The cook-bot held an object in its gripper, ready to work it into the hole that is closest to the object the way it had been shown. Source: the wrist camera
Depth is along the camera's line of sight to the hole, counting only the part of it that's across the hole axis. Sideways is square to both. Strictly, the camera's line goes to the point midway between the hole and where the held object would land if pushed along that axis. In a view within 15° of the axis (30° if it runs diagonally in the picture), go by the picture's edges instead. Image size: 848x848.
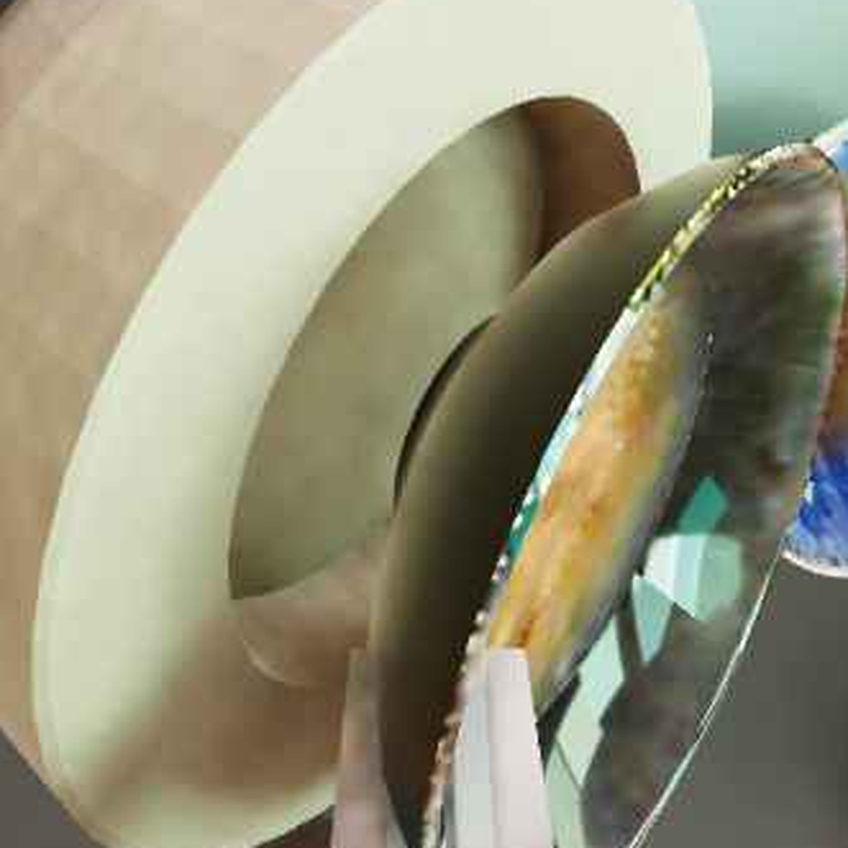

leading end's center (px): (475, 428)
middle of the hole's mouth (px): (473, 388)
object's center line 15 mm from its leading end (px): (587, 490)
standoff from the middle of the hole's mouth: 2.4 mm
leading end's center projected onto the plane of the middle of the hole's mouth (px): (459, 417)
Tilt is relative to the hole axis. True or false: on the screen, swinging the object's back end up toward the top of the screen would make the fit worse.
True
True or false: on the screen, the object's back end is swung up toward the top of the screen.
True
